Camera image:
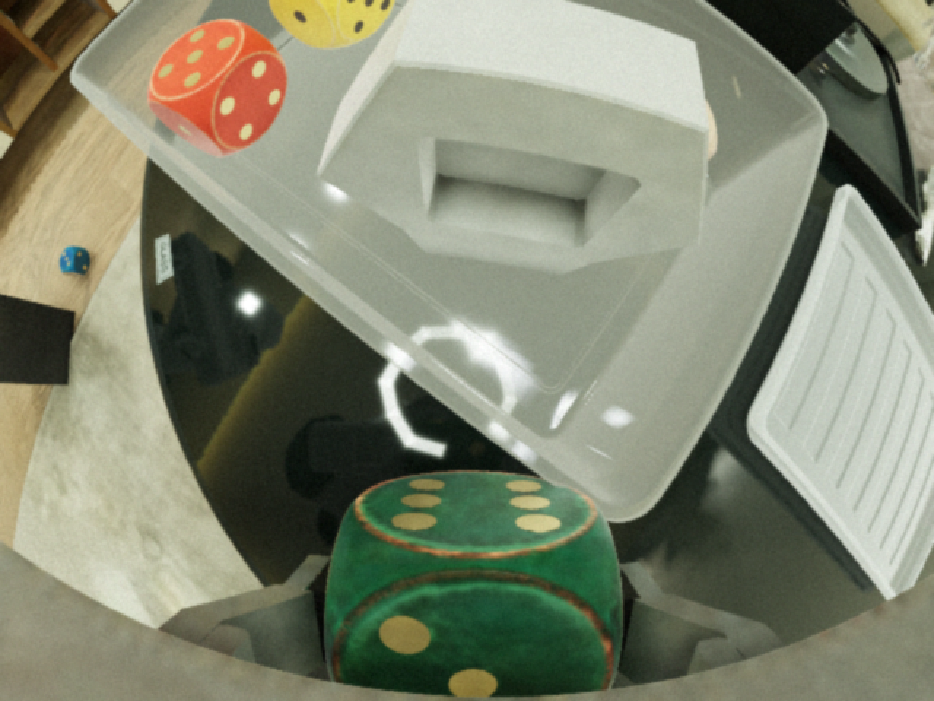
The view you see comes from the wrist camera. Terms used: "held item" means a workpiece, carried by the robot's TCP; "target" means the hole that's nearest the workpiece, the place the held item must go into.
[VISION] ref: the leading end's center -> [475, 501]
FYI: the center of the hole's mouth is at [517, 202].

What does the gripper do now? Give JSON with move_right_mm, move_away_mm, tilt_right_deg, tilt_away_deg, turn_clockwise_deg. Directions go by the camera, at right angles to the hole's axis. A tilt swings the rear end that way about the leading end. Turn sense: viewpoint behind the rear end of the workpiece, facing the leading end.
{"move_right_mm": -0.5, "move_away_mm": 25.8, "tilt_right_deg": -7, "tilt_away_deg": -5, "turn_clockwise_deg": 3}
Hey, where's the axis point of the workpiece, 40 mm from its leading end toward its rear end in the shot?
[471, 657]
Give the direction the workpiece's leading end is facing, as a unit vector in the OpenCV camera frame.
[0.02, -1.00, 0.01]
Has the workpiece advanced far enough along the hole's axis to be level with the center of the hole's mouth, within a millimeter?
No
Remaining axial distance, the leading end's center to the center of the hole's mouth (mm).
73.5 mm
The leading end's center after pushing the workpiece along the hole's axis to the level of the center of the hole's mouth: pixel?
[525, 153]
